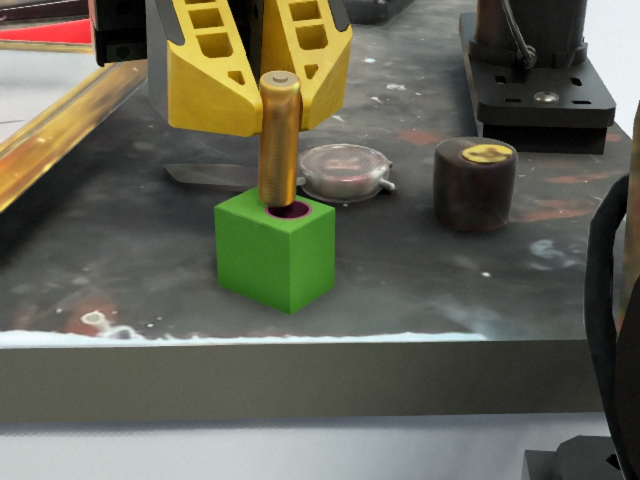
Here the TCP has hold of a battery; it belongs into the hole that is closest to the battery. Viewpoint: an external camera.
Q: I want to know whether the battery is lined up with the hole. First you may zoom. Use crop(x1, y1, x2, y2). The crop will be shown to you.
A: crop(160, 50, 340, 230)
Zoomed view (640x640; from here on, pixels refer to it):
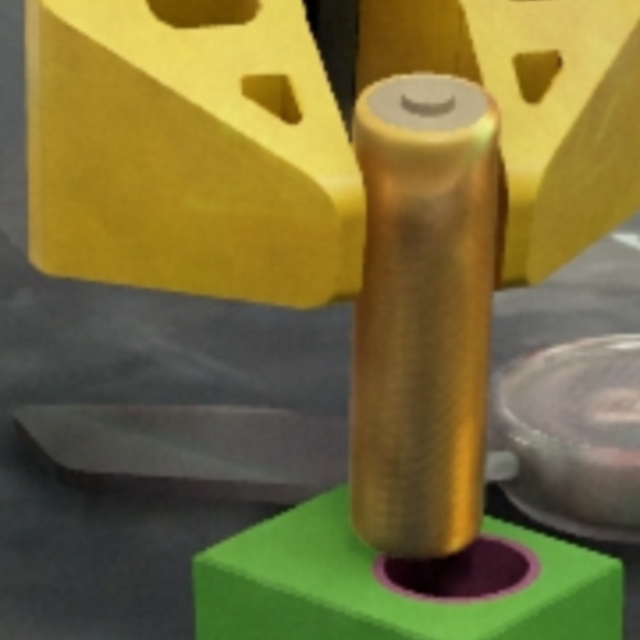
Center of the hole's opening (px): x=456, y=566
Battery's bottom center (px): x=416, y=524
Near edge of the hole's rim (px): x=457, y=598
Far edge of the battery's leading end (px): x=416, y=487
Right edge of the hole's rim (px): x=529, y=565
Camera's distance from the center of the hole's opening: 34.6 cm
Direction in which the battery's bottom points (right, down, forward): [-0.05, 0.80, 0.60]
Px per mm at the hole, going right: 9.6
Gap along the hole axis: 0.0020 m
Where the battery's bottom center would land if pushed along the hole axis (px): x=416, y=541
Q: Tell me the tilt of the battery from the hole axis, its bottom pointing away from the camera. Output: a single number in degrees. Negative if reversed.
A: 10
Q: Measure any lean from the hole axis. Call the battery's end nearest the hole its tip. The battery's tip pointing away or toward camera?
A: away
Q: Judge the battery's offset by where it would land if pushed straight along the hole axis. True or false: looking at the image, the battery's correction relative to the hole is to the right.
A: True
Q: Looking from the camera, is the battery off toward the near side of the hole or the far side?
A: Far side
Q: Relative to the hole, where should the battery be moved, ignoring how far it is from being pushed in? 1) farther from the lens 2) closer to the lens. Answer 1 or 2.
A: 2
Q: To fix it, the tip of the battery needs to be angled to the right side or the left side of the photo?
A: It needs to be angled to the right side.
